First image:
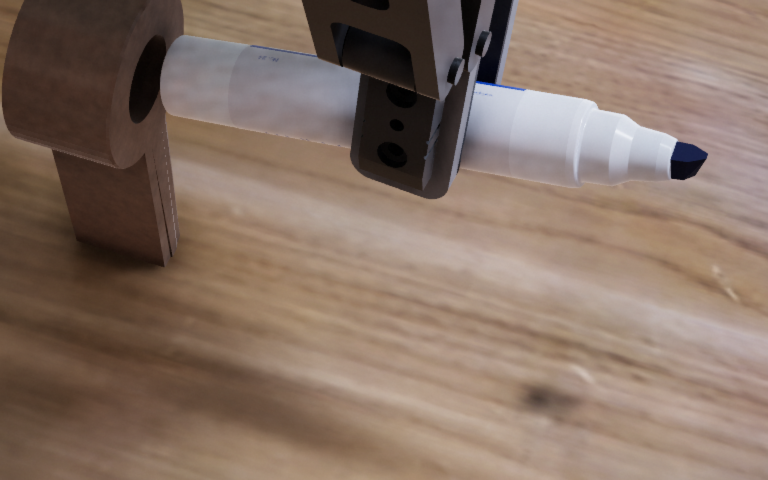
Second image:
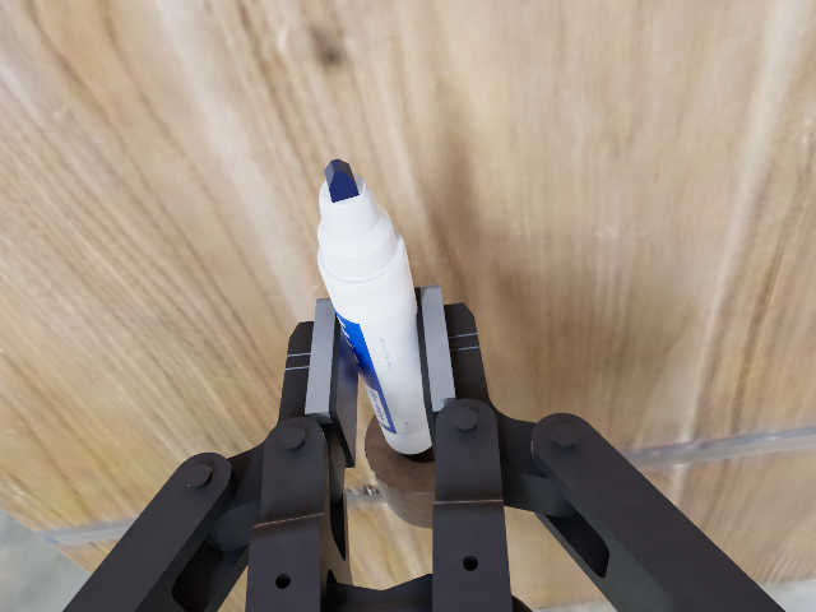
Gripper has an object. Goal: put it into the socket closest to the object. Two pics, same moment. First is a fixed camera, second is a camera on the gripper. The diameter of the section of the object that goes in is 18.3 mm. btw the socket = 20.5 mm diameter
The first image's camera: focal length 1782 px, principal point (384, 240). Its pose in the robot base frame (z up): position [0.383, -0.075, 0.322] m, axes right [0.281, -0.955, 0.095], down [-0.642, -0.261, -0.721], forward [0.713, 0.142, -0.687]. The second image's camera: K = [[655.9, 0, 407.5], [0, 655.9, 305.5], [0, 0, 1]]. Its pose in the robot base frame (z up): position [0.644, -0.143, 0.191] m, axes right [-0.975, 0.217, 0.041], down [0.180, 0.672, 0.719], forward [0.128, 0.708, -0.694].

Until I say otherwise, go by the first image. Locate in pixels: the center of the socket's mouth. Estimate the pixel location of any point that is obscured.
(147, 79)

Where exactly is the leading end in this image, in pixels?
(178, 75)

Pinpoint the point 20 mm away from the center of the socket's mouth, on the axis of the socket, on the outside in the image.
(231, 103)

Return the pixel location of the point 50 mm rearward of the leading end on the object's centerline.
(387, 110)

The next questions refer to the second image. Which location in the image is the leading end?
(411, 427)

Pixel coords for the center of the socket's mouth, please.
(425, 435)

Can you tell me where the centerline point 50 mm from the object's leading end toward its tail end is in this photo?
(390, 353)

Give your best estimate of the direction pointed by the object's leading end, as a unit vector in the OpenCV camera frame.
[0.12, 0.54, 0.83]

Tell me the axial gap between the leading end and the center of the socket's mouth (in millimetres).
5.9 mm

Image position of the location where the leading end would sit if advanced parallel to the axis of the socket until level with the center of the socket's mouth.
(414, 437)

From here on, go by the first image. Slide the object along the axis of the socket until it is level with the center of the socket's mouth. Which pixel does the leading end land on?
(154, 68)

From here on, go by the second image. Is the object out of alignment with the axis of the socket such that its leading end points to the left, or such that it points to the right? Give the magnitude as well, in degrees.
left, 1 deg

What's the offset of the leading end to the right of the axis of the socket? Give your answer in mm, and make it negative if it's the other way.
-3.7

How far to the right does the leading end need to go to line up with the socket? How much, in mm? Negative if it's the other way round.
+3.7

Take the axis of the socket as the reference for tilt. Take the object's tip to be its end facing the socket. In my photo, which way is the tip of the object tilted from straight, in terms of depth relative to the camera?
Away from the camera

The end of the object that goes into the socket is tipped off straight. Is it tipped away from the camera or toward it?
away
